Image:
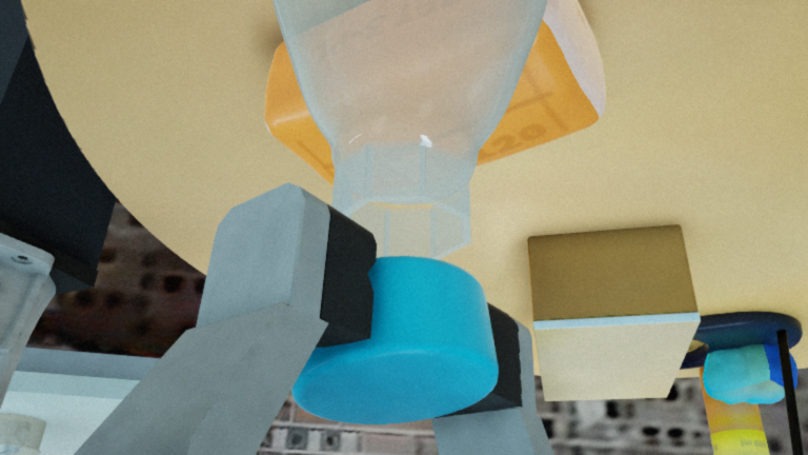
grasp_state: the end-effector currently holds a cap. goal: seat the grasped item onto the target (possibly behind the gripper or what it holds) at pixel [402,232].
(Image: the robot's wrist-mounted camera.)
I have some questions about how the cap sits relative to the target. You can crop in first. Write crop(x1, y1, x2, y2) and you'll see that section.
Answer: crop(190, 30, 570, 410)
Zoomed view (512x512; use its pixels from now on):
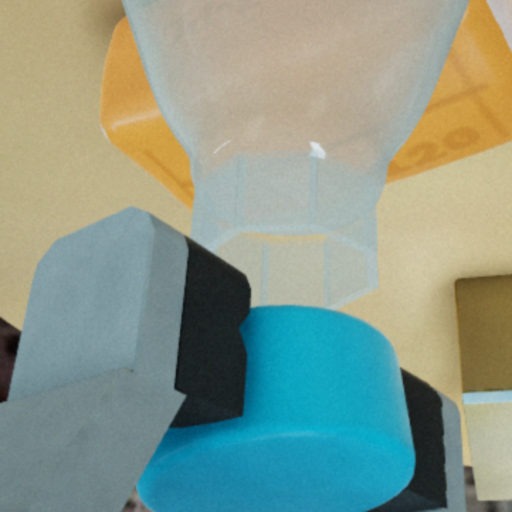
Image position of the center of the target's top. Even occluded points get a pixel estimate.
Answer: [286, 273]
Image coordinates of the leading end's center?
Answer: [267, 369]
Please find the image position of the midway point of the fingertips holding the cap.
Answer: [277, 317]
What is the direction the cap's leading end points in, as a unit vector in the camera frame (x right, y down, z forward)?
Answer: [-0.09, -0.83, 0.56]
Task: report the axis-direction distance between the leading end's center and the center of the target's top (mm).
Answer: 15.1 mm
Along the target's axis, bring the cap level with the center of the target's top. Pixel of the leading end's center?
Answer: [272, 259]
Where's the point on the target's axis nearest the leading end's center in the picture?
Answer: [282, 380]
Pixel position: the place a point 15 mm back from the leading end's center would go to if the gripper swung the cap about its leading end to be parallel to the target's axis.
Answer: [262, 494]
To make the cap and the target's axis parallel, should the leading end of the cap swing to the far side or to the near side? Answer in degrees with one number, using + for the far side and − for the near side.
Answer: -5.0
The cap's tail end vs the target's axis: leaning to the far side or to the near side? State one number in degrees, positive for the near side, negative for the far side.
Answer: 5.0
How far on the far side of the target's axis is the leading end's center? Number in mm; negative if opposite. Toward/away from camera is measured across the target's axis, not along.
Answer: -3.6
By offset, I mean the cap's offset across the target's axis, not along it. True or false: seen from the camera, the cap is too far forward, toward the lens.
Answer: True
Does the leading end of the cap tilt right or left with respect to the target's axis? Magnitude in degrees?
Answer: Left, 6.4 degrees
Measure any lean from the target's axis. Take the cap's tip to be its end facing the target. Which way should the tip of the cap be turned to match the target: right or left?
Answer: Right
